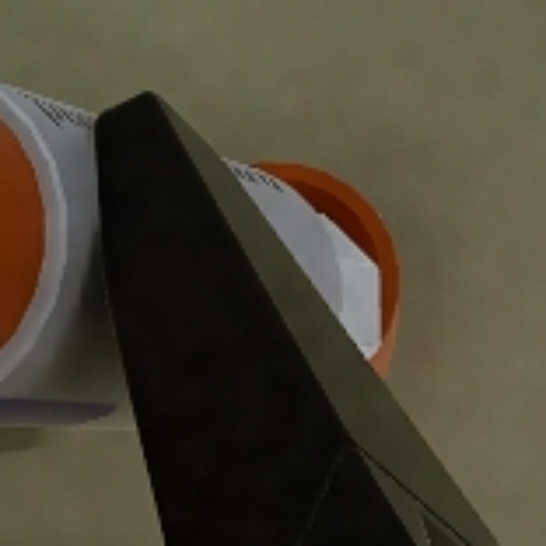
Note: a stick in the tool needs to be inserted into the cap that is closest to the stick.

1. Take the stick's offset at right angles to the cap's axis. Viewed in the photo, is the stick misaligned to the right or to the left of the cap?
Right

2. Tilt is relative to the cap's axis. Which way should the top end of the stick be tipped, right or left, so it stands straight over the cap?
It should be tipped right.

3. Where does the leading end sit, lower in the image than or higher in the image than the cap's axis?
lower

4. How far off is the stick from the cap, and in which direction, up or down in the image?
4 mm down

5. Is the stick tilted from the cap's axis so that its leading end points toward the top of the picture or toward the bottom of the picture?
up

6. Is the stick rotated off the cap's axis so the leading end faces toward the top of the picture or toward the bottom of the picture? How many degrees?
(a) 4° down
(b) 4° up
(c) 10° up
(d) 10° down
c
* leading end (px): (289, 311)
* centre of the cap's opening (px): (274, 280)
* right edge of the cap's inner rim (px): (382, 282)
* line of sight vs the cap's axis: 15°

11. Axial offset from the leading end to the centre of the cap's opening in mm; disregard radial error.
Unclear from nearly end-on: roughly 0 to 18 mm. A side view would help.
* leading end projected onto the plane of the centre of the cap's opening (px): (290, 327)
